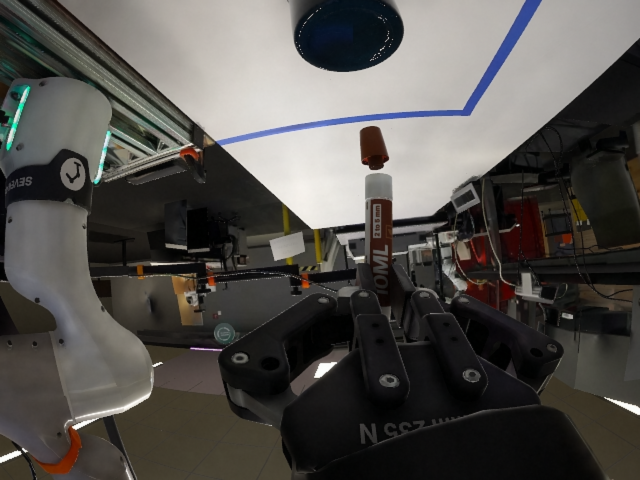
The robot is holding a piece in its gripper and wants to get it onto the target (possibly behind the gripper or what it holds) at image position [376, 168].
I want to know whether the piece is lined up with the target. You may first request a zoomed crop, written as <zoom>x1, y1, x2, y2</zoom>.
<zoom>330, 130, 430, 230</zoom>
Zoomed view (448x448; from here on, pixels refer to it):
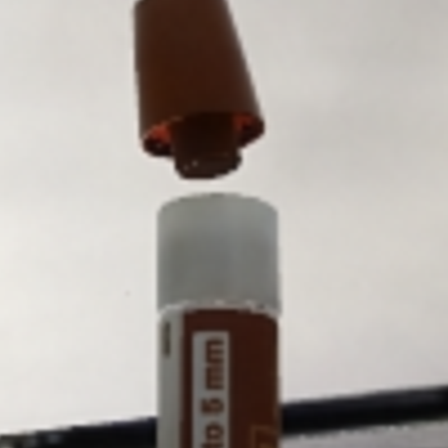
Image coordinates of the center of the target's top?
x=208, y=170
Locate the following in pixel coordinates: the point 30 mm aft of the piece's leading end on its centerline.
x=218, y=415
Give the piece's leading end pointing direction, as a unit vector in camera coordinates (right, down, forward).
[0.04, -0.99, 0.13]
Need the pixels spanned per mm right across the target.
6.7
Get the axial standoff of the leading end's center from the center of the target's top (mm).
7.0 mm
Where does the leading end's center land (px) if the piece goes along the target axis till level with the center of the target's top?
x=210, y=169
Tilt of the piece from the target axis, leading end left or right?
right
